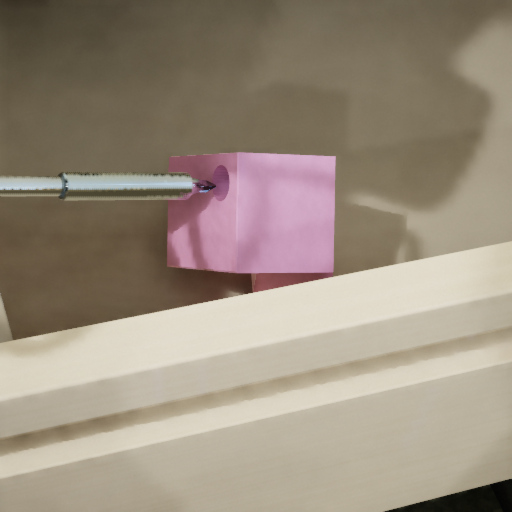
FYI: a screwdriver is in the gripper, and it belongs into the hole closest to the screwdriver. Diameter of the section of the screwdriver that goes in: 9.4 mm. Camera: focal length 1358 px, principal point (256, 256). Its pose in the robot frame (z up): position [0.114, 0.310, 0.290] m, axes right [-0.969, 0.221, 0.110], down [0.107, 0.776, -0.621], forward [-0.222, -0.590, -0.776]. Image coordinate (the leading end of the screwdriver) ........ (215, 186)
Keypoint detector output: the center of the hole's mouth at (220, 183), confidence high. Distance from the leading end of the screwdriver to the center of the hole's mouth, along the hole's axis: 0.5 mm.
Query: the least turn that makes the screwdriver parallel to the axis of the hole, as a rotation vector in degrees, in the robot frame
[0, 0, -1]
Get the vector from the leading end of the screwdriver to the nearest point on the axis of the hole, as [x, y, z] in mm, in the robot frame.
[-0.9, 1.1, 2.6]
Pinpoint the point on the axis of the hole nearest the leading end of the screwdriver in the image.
(219, 183)
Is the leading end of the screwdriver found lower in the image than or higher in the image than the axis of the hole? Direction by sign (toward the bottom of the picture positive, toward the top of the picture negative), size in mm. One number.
1
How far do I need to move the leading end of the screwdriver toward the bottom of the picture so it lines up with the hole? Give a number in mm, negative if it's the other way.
-1
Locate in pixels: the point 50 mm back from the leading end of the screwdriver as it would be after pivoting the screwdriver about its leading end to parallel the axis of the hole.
(82, 182)
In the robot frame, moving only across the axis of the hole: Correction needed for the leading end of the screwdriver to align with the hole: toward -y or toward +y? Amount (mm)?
+y, 1 mm
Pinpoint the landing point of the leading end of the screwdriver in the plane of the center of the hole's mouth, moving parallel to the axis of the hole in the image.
(216, 186)
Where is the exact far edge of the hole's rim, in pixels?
(212, 182)
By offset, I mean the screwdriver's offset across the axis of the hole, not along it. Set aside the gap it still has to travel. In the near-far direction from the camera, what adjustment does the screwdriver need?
Move it nearer the camera.
